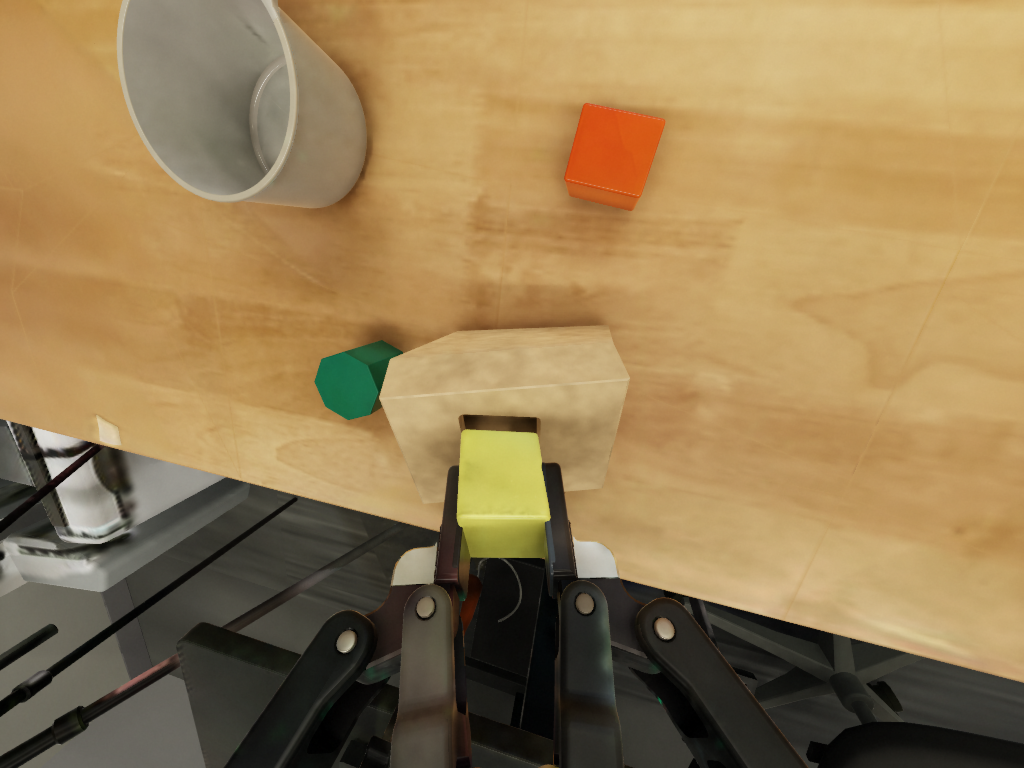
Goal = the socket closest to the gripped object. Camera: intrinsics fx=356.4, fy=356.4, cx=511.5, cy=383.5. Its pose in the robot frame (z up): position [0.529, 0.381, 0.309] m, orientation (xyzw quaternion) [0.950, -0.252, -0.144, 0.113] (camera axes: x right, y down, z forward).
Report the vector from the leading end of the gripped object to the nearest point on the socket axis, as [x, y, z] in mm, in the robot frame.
[-1.5, -2.6, -1.5]
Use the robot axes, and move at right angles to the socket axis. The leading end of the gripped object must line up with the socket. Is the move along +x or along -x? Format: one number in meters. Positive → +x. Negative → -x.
-0.0015
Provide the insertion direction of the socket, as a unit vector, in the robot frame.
[0.00, 0.50, -0.86]
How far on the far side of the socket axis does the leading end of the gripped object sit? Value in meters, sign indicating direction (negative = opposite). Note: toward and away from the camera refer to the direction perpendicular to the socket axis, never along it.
-0.0034
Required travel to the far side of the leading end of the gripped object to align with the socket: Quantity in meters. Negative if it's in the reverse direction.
0.0034
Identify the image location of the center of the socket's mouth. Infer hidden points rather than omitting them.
[502, 442]
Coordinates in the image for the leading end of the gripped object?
[502, 454]
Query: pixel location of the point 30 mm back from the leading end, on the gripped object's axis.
[505, 528]
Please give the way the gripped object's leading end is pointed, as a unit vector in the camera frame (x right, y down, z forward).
[-0.06, -0.67, 0.74]
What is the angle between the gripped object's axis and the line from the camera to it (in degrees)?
53°
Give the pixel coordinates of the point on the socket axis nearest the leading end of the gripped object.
[503, 459]
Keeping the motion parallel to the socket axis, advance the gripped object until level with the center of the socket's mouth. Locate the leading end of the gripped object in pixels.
[501, 436]
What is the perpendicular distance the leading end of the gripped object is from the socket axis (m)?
0.0034 m
